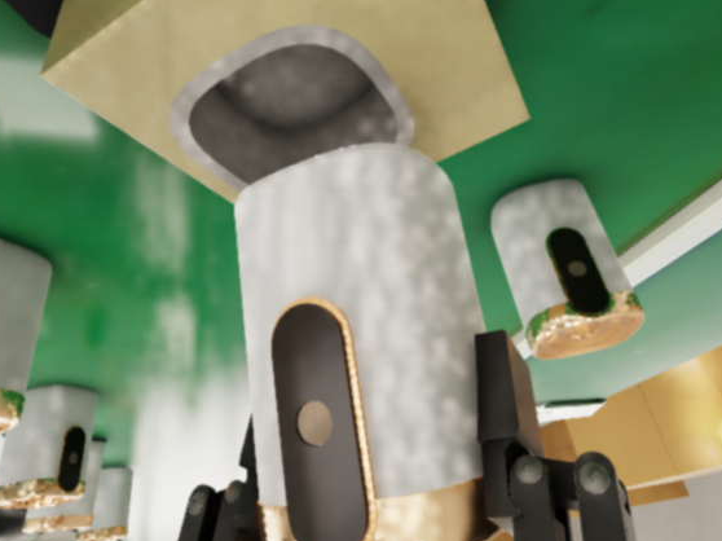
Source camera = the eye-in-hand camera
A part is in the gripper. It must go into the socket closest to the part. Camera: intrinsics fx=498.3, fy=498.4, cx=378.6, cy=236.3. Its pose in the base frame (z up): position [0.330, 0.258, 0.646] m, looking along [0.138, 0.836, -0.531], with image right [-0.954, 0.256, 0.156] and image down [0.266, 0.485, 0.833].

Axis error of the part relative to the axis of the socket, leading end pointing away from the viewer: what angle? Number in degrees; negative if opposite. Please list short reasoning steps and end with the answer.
If it were straight, the part would be seen about 52° from end-on
It's seen about 68° from end-on
Its tail end leans 68 - 52 = 16° away from the viewer, so its leading end points toward the viewer
So: -16

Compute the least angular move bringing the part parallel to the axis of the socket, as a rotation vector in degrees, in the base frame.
[15, -3, 0]

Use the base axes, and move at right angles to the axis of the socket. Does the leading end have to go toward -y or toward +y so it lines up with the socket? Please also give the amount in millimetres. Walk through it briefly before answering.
Move to the right ≈ -10.5 mm, along [-0.96, 0.27, 0.00]
Move away from the viewer ≈ -0.5 mm, along [0.27, 0.96, 0.00]
y: -10.5 × 0.27 + -0.5 × 0.96 = -3.3 mm
So: -y, 3.3 mm

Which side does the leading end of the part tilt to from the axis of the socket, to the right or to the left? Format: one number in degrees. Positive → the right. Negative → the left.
-1

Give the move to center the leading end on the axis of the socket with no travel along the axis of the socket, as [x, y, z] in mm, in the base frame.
[10.0, -3.3, 0.0]

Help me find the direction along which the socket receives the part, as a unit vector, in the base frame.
[0.00, 0.00, -1.00]
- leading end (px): [347, 193]
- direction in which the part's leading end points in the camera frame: [-0.16, -0.94, 0.29]
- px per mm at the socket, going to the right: 3.7

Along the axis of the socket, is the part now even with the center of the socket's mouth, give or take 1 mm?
no
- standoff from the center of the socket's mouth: 22.1 mm
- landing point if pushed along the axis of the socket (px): [337, 129]
